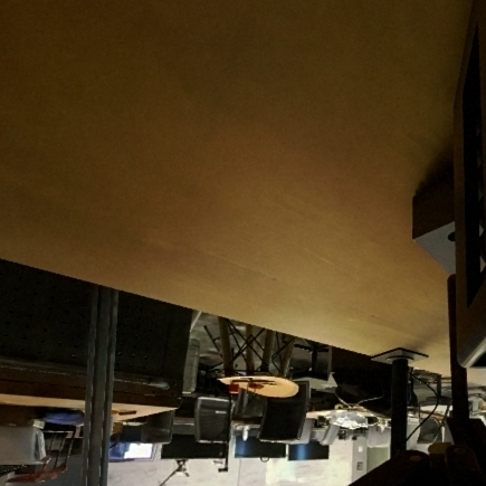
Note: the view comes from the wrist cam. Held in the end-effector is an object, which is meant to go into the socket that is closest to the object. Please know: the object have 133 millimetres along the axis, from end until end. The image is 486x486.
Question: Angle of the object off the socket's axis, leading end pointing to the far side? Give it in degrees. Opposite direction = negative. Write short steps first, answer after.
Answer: If it were straight, the object would be seen about 61° from end-on
It's seen about 52° from end-on
Its rear end leans 61 - 52 = 9° to the near side, so its leading end points to the far side
Answer: 9

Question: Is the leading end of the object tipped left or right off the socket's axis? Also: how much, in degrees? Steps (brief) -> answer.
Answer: Leading end at (454, 277)
50 mm back along its center line: (457, 346)
If it were straight, that would be at (455, 351)
The difference has a component of 2.4 px right
At about 1.66 px/mm, that's 2.4 / 1.66 = 1.4 mm
Its rear end leans asin(1.4 / 50) = 2° that way, so its leading end points left
Answer: left, 2 degrees
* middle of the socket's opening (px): (455, 236)
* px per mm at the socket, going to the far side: 1.0
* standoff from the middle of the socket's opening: 28.4 mm
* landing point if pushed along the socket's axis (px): (453, 237)
